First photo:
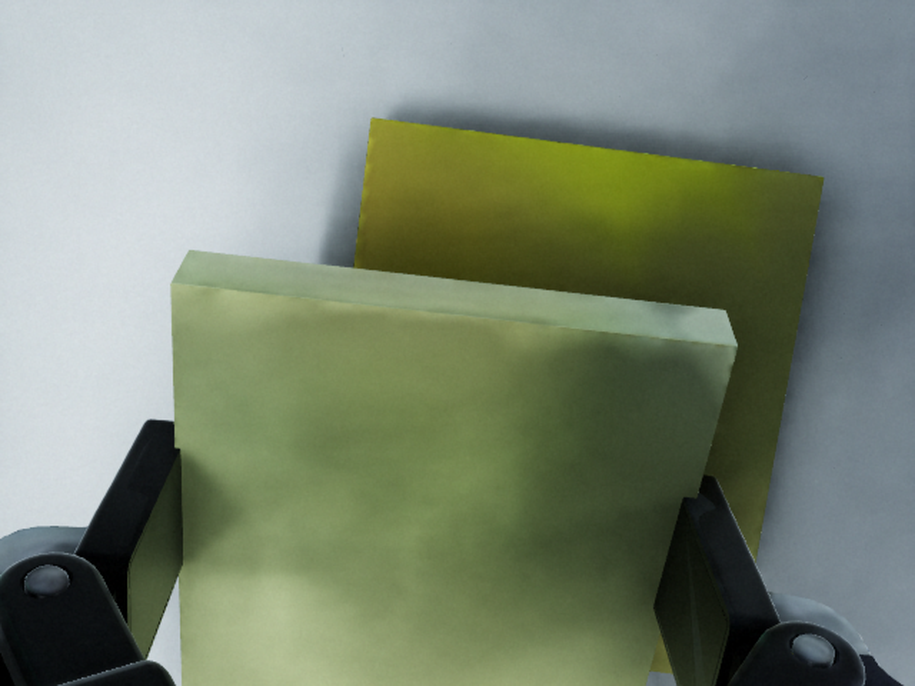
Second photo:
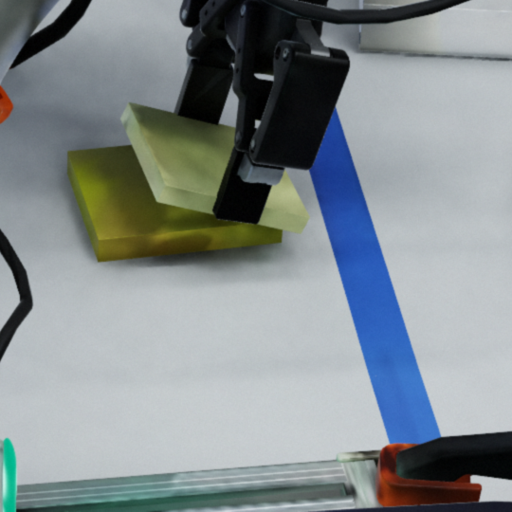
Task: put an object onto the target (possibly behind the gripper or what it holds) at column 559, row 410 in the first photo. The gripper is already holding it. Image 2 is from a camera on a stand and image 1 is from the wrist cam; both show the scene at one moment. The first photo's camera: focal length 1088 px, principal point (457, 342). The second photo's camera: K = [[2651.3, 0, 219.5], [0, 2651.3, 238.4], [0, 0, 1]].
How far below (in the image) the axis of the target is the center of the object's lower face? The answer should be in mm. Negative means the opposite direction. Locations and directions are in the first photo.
10
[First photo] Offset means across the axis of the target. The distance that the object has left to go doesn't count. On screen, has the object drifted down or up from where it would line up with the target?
Down
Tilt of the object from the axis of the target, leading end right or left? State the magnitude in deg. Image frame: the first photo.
0 degrees
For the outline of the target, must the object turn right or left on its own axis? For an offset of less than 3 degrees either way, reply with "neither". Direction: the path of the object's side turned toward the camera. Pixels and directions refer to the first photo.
neither
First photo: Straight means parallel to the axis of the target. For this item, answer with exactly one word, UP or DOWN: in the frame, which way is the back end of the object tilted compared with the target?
DOWN
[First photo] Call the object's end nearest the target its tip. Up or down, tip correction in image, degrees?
Down 21°
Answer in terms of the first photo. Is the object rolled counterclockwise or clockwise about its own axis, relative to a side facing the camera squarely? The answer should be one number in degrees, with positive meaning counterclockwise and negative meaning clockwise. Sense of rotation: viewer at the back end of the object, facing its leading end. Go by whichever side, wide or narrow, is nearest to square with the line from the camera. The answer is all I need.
-4
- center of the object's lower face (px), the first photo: (434, 493)
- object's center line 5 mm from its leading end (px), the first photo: (433, 513)
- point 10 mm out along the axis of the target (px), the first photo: (564, 422)
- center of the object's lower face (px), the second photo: (209, 175)
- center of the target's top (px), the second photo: (173, 184)
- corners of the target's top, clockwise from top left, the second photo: (66, 150), (245, 132), (284, 220), (97, 240)
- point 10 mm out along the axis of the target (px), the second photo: (174, 167)
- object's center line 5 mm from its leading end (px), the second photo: (213, 167)
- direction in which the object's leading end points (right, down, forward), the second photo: [-0.38, 0.82, 0.43]
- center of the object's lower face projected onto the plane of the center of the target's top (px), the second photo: (208, 204)
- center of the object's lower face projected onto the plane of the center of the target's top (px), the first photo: (437, 465)
